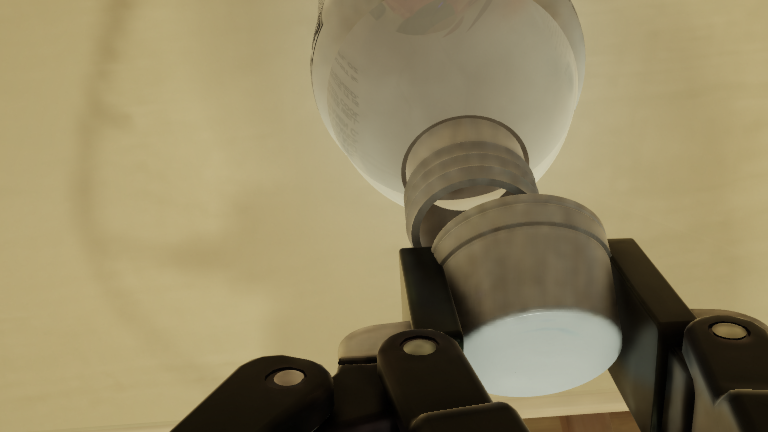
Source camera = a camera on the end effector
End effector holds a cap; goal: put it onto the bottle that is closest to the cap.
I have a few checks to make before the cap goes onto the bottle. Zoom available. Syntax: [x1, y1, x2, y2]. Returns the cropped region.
[350, 102, 680, 432]
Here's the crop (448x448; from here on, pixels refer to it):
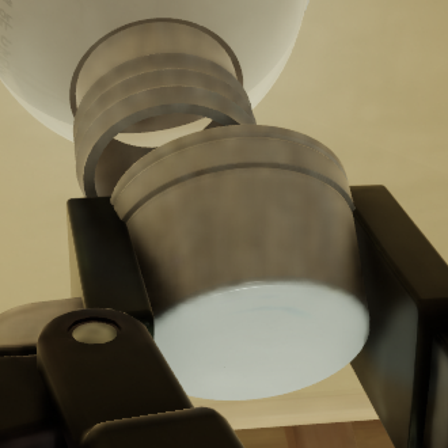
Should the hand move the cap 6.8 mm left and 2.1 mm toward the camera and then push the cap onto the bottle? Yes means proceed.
No. Tilt the cap's rear end 13° toward the camera, pivoting on its leading end. Then make that move, and slide it straight on.
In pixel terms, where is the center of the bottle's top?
(171, 176)
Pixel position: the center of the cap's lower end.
(226, 200)
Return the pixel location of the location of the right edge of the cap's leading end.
(346, 179)
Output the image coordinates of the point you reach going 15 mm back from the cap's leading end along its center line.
(243, 292)
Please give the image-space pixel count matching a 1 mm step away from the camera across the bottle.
5.5
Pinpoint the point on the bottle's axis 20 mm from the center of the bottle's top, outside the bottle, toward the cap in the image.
(189, 273)
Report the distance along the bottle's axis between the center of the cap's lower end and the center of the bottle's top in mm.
5.1 mm
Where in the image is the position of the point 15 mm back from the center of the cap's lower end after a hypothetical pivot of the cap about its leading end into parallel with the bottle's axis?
(244, 275)
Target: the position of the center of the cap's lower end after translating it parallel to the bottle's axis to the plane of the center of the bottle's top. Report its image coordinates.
(221, 178)
